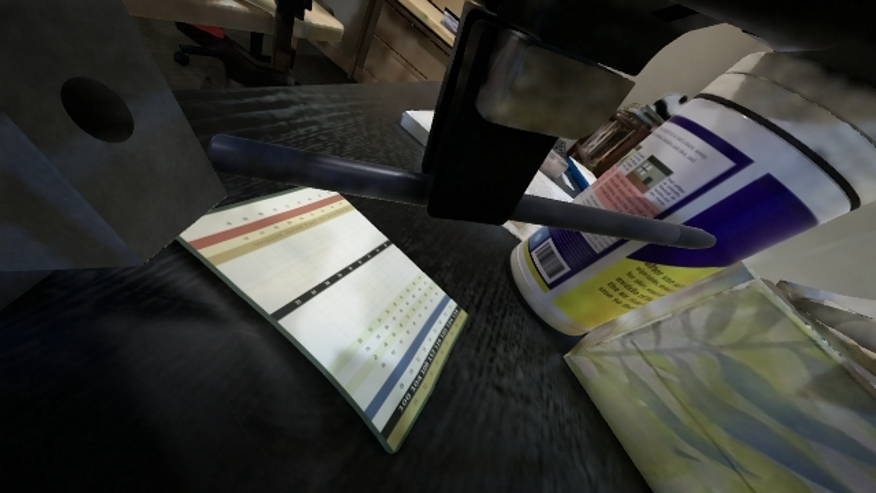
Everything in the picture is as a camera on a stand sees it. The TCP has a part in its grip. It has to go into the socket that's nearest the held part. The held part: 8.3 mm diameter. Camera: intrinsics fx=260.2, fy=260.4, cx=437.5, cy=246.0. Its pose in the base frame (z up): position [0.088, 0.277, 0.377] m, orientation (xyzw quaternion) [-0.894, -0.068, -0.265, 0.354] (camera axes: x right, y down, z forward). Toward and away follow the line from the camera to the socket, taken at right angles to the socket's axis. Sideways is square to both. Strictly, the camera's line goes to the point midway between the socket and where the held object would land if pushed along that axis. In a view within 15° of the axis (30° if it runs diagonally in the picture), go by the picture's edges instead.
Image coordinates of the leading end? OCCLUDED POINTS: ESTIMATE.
(218,153)
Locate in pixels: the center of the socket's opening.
(101,111)
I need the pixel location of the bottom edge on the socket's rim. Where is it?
(116,143)
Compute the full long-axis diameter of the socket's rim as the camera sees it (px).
85 px
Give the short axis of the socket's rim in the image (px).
49 px
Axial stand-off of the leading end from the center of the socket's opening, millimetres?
16 mm
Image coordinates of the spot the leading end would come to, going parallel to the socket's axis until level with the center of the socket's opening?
(140,154)
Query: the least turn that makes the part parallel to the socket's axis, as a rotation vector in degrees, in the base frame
[1, -15, -1]
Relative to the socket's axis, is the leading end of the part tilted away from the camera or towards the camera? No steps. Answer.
towards
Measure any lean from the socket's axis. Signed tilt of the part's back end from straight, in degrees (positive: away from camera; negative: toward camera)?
+8°
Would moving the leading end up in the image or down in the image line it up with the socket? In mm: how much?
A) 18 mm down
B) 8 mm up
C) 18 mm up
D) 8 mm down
B
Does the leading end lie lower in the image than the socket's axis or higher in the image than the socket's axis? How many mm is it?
lower, 8 mm
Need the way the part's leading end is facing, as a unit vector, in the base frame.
[-0.96, -0.03, -0.27]
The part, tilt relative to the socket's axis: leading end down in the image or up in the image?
up
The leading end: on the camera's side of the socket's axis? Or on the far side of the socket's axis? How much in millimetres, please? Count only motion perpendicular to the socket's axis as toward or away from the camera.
far side, 4 mm
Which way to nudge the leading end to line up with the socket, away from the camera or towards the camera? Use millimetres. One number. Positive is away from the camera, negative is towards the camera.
-4
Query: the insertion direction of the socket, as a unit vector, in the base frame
[-0.86, 0.00, -0.51]
